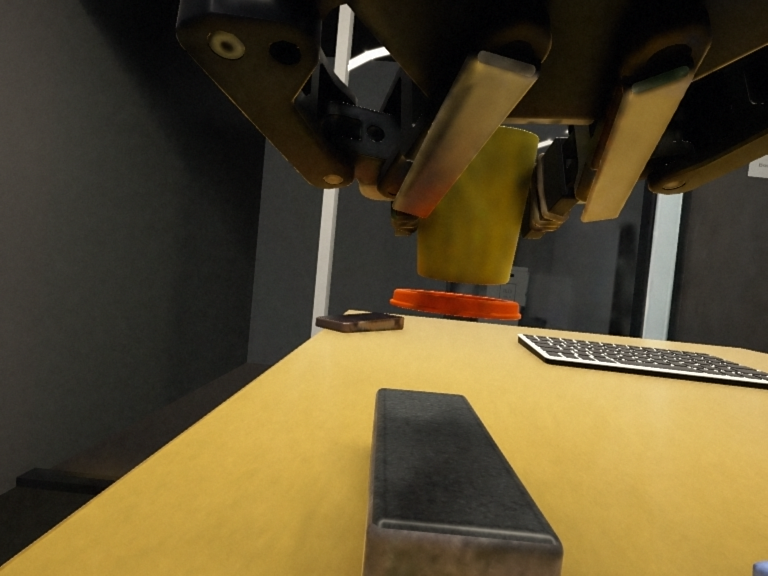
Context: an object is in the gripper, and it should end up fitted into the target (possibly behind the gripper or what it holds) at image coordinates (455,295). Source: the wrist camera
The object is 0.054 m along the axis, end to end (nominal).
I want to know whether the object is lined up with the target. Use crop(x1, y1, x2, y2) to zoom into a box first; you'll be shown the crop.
crop(370, 130, 620, 380)
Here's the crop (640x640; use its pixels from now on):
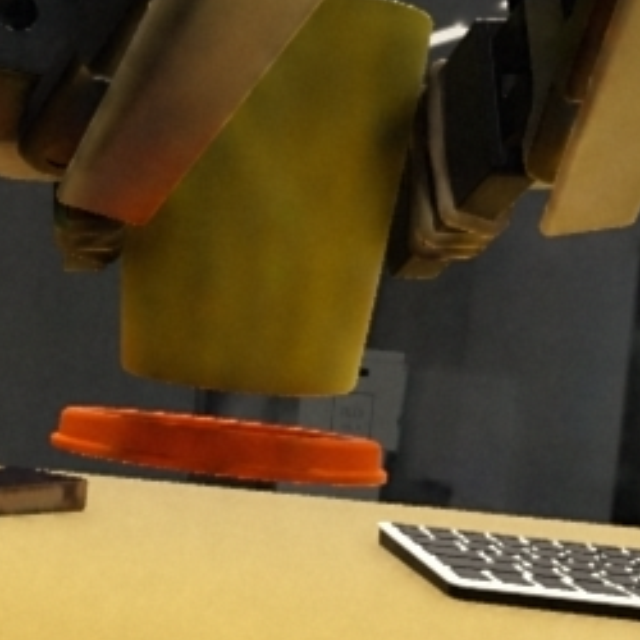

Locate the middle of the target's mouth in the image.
[218, 424]

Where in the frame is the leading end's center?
[235, 378]

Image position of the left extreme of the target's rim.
[94, 412]

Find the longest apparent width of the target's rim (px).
252

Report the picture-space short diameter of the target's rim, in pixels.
10

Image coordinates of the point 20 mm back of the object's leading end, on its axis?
[249, 250]

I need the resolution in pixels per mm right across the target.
6.4

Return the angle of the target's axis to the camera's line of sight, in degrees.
88

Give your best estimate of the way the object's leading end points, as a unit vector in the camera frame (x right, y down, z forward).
[-0.08, 0.99, 0.15]

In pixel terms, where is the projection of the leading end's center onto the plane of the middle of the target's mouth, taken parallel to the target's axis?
[230, 426]

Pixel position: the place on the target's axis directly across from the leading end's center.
[223, 377]

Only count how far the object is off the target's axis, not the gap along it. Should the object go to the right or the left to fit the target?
It should go to the left.

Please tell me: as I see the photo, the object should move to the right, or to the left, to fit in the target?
To the left

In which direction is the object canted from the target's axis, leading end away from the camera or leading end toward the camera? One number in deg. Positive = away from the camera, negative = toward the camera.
7
